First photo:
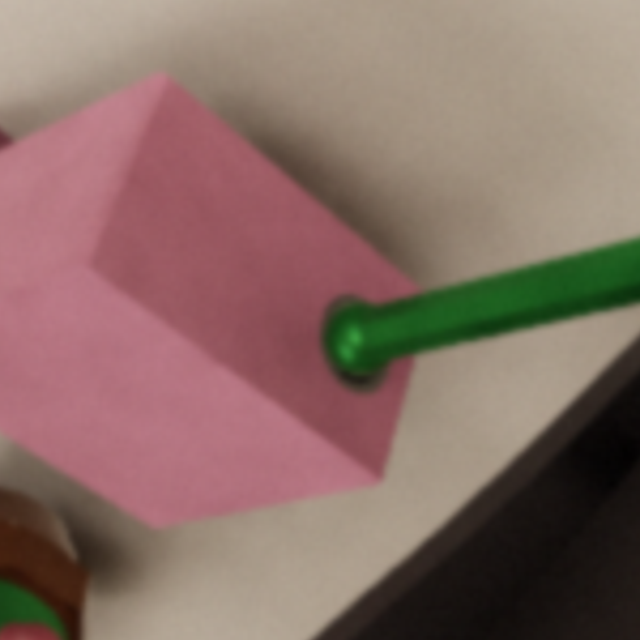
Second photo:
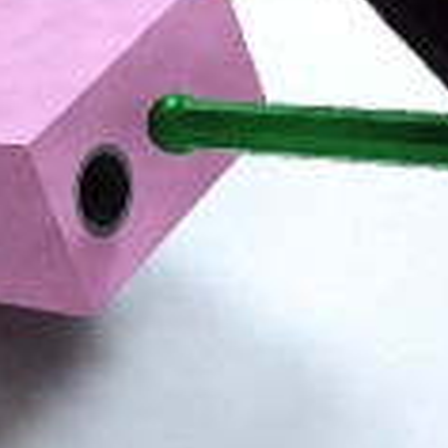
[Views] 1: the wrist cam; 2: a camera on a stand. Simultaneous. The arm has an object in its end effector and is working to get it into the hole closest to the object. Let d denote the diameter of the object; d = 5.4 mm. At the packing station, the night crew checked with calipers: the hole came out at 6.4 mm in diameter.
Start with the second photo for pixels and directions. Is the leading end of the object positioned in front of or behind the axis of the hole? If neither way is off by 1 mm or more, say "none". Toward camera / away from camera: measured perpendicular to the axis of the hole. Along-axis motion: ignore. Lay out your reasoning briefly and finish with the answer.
The second photo: leading end at [153, 122], hole at [104, 190]
The first photo: leading end at [334, 344], hole at [356, 343]
Let g be the gap along the axis, d the offset away from the second photo's camera, and s the offset downward in the second photo
s ≈ -6.1 mm
In the second photo it looks 3.6 mm out along the axis: 0.77 g + 0.64 d + 0.01 s = 3.6
In the first photo it looks -0.4 mm across the axis (down is positive): -0.99 d - 0.17 s = -0.4
Solving: g = 3.5 mm, d = 1.5 mm
Final answer: behind
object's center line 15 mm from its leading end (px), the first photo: [492, 306]
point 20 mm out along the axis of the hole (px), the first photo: [559, 287]
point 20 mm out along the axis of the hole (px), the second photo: [300, 211]
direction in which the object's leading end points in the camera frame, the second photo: [-0.70, 0.03, 0.72]
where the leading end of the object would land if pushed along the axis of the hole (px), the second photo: [120, 120]
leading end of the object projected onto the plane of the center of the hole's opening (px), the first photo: [300, 354]

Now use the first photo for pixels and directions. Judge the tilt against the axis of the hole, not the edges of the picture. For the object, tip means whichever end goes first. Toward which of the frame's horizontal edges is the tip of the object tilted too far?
Toward the top edge

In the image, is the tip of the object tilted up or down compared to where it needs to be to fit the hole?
up
